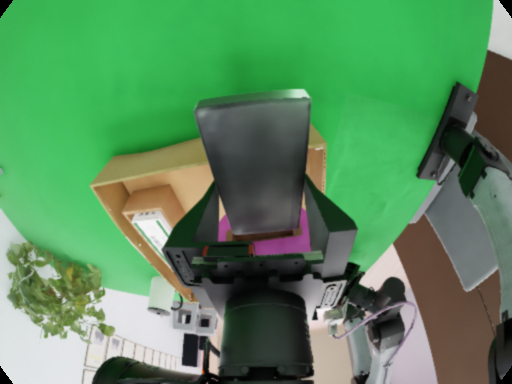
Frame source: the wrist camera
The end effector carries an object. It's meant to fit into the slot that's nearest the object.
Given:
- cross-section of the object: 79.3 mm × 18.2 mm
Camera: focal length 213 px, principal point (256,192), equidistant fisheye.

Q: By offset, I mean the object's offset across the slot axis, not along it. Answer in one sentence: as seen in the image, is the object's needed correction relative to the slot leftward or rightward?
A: Its needed correction is leftward.
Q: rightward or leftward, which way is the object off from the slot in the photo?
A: rightward
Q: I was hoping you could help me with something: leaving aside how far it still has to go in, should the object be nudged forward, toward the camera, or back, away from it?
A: back
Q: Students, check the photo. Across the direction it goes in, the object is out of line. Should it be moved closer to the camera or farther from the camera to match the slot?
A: Farther
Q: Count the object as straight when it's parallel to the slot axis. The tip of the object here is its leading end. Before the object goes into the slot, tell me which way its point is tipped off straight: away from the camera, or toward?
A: Away
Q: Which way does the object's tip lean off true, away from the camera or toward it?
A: Away
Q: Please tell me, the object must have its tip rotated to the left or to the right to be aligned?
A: To the right.
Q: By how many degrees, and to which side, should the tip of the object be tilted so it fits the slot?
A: 2.2° to the right
